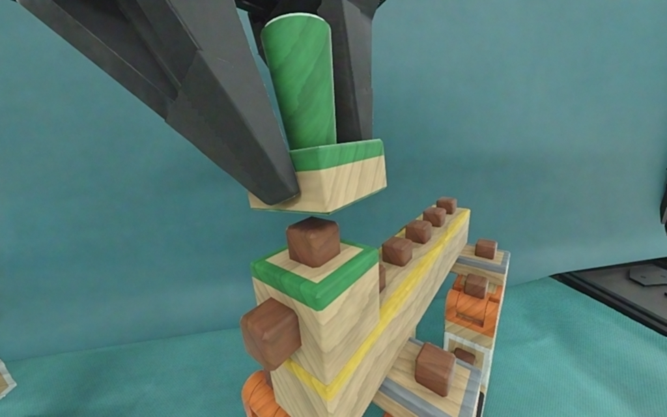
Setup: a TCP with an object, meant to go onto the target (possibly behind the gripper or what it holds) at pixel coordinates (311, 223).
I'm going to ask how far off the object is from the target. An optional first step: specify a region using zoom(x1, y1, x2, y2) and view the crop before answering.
zoom(160, 20, 440, 300)
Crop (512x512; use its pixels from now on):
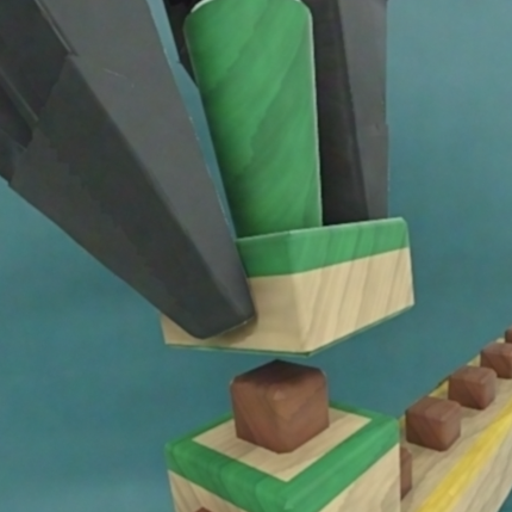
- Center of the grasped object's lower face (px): [293, 327]
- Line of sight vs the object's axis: 79°
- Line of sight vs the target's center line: 70°
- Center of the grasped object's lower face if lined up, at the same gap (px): [273, 330]
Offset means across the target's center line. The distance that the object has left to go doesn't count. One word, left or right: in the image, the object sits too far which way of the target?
right
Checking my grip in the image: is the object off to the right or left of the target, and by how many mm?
Right, 3.6 mm
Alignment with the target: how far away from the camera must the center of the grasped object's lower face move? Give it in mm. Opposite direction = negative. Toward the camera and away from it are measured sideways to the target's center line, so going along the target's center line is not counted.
-0.6
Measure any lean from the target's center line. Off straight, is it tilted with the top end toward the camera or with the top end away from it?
Top away
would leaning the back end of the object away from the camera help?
no
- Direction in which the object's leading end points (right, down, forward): [0.14, 0.96, 0.24]
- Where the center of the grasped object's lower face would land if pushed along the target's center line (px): [297, 369]
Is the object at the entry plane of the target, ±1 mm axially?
No
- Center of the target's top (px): [277, 372]
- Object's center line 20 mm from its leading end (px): [275, 208]
